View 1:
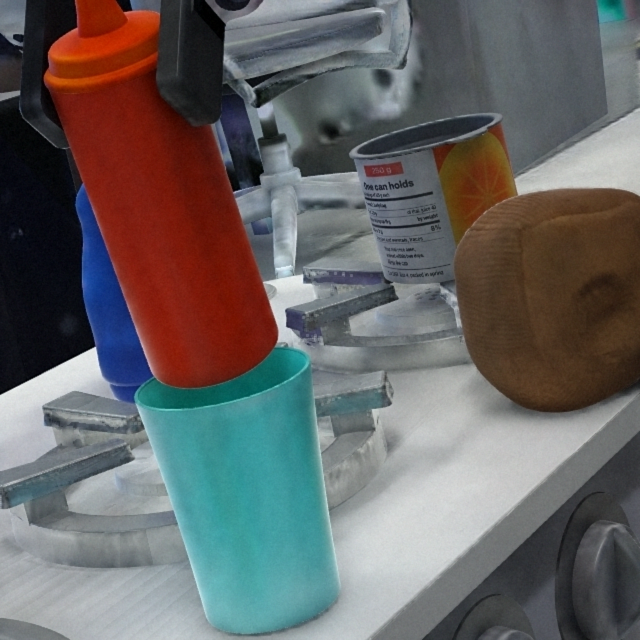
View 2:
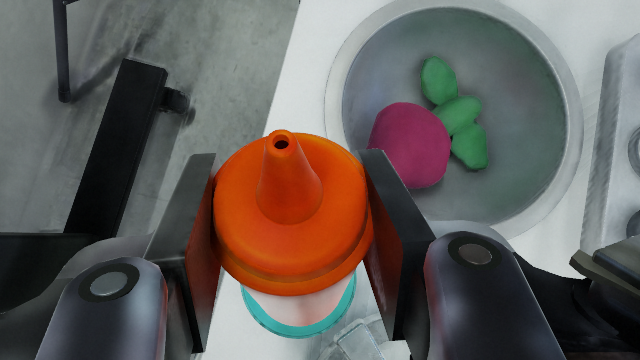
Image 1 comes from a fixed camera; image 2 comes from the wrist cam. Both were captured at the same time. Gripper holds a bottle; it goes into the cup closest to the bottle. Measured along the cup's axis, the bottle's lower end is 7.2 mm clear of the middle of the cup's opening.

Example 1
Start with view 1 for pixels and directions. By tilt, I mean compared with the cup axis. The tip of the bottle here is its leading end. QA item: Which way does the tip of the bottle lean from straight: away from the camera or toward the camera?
The tip leans 14° away from the camera.

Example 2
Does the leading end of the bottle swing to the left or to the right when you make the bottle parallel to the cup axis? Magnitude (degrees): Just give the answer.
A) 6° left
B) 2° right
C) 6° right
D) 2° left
A

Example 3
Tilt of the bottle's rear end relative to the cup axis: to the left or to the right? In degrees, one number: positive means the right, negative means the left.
-6
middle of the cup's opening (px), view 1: (222, 376)
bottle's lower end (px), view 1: (215, 351)
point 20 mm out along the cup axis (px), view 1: (205, 306)
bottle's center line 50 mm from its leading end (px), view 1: (158, 188)
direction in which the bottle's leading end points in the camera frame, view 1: [0.25, 0.83, 0.50]
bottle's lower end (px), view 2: (299, 279)
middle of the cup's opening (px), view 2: (298, 278)
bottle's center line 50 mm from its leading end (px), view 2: (296, 248)
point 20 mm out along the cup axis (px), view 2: (299, 283)
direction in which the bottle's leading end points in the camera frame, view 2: [-0.03, 0.40, 0.92]
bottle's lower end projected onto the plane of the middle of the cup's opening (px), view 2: (299, 277)
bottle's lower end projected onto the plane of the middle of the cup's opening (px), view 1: (221, 376)
